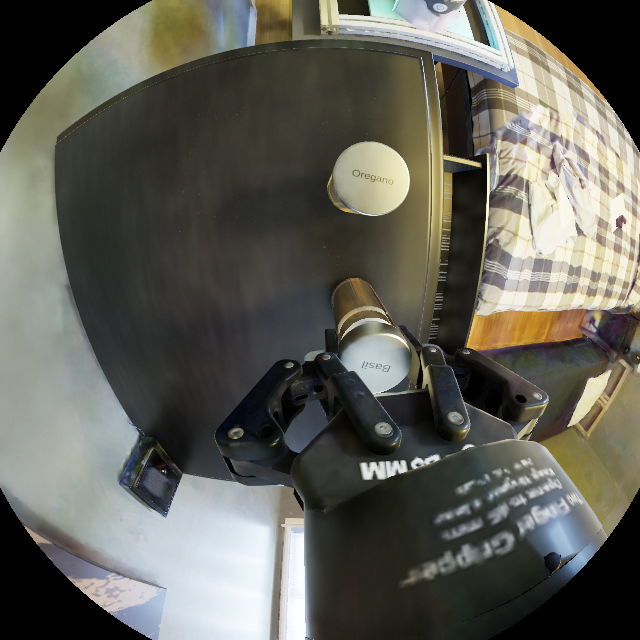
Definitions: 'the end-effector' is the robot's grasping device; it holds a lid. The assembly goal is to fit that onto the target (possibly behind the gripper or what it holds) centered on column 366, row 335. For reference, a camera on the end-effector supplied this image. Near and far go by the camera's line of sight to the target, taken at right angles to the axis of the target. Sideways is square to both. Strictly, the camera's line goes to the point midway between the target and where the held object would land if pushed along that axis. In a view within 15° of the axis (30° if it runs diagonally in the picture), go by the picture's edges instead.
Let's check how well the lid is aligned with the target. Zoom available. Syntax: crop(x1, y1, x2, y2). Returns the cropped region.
crop(300, 270, 430, 400)
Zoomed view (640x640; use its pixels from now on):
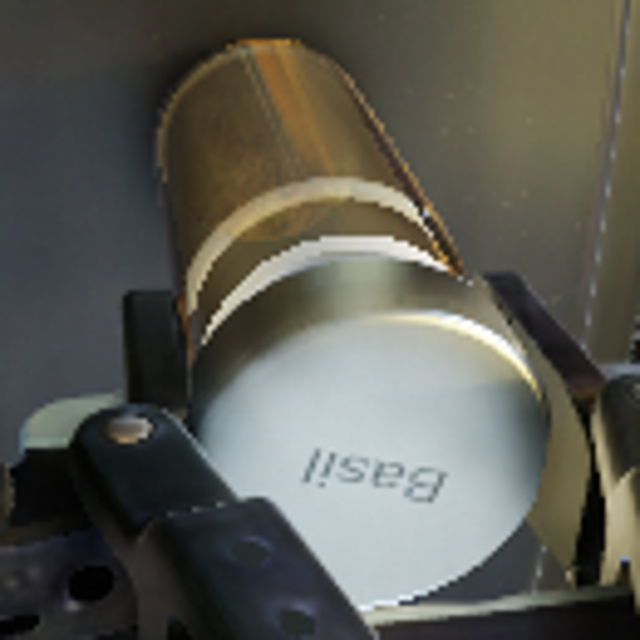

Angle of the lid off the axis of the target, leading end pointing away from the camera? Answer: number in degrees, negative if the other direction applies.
-1

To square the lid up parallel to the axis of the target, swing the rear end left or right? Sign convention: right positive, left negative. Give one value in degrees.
0

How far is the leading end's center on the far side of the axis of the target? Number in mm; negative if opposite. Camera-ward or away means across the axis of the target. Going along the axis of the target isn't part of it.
-4.0
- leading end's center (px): (353, 409)
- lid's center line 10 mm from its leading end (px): (368, 457)
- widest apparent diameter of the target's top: 287 px
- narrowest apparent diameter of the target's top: 245 px
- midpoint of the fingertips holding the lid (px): (321, 336)
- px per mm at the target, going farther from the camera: 5.8
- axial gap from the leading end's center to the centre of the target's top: 28.9 mm
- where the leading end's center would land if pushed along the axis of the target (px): (315, 300)
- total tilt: 1°
